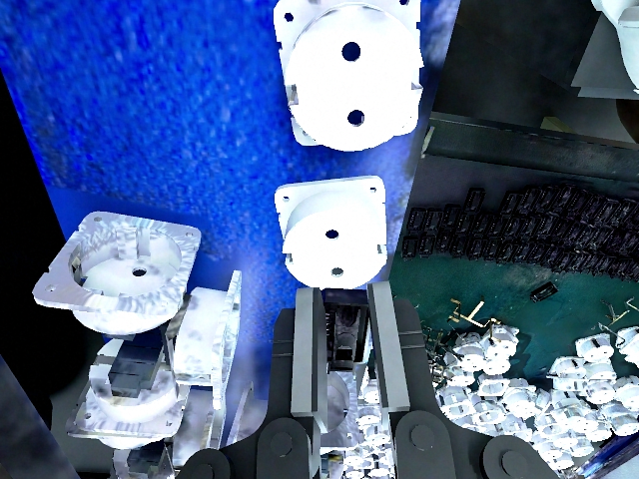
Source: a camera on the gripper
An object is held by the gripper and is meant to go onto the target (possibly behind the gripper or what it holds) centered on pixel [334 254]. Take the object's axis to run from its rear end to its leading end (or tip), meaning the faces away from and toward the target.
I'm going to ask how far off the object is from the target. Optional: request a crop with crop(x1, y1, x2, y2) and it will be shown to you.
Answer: crop(190, 130, 450, 390)
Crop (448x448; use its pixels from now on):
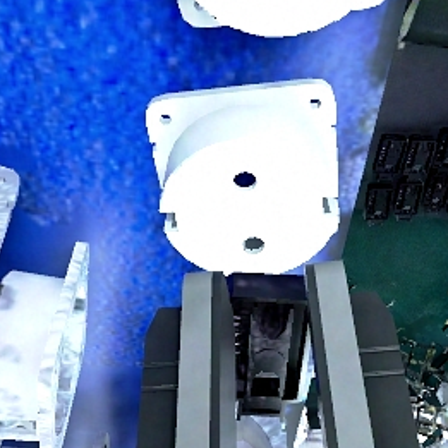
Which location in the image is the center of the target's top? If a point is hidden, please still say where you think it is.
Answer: x=249, y=214
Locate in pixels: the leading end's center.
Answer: x=263, y=335
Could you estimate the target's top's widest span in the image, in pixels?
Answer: 178
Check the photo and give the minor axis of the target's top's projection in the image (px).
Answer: 138
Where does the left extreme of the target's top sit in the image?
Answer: x=159, y=218
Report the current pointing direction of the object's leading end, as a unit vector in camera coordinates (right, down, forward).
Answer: [0.04, -0.54, 0.84]
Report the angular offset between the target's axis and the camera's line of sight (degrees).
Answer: 39
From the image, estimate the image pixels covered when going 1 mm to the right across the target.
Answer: 4.3
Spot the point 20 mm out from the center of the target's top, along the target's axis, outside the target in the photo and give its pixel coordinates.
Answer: x=251, y=276
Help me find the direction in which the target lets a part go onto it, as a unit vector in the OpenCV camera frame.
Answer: [0.01, -0.60, 0.80]
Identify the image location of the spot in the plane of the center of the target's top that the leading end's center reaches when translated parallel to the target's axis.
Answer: x=259, y=251
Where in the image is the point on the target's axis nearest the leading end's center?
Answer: x=252, y=297
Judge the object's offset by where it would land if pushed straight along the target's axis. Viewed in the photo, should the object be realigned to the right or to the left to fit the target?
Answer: Left
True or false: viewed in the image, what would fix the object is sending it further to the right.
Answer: False
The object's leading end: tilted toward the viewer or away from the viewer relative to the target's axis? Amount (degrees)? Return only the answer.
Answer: 5° away
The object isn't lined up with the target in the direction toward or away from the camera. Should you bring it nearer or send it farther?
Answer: Nearer
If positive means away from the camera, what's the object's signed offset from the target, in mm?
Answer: +11.6 mm
